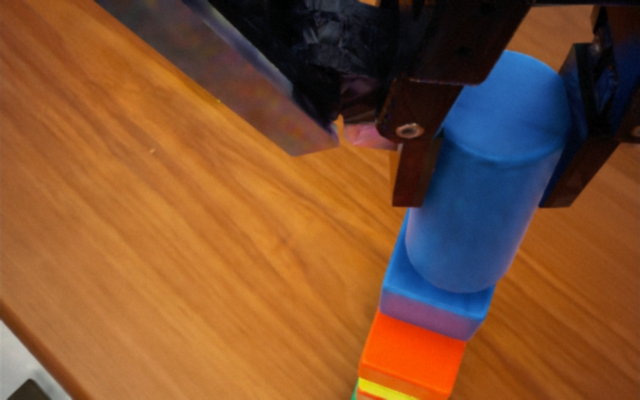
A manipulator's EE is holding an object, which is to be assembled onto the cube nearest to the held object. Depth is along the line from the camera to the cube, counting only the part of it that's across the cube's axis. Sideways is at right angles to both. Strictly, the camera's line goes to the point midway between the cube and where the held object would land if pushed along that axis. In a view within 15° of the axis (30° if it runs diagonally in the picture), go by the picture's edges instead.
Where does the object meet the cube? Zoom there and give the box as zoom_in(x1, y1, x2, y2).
zoom_in(250, 20, 590, 360)
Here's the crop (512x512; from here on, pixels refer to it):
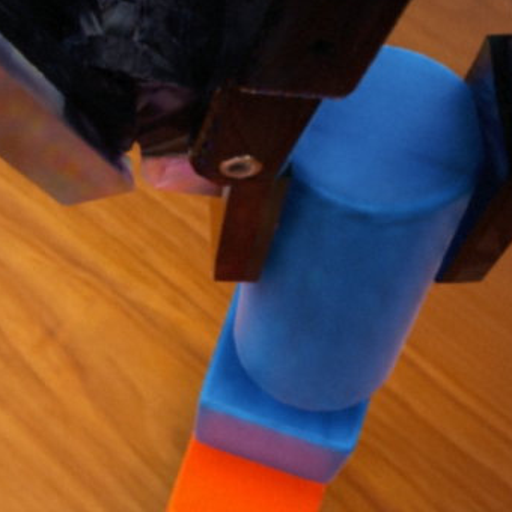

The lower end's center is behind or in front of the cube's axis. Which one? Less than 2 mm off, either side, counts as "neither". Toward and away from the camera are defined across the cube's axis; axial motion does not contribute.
behind

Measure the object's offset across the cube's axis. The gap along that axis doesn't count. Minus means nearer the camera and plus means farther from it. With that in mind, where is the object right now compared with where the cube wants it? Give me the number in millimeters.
+3.2 mm

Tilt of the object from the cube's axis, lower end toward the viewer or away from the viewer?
toward

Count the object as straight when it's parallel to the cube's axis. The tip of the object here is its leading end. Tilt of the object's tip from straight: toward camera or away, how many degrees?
Toward, 8.6°

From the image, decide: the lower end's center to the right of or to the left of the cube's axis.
right

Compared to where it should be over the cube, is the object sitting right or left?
right

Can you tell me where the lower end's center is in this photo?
(315, 337)

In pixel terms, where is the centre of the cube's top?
(297, 355)

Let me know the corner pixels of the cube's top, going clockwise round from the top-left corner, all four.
(244, 262), (396, 309), (355, 455), (196, 401)

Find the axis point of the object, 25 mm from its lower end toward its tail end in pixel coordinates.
(337, 265)

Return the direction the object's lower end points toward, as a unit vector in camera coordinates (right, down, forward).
[0.02, 0.52, 0.85]

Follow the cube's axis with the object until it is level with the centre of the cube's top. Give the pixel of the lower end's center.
(312, 343)
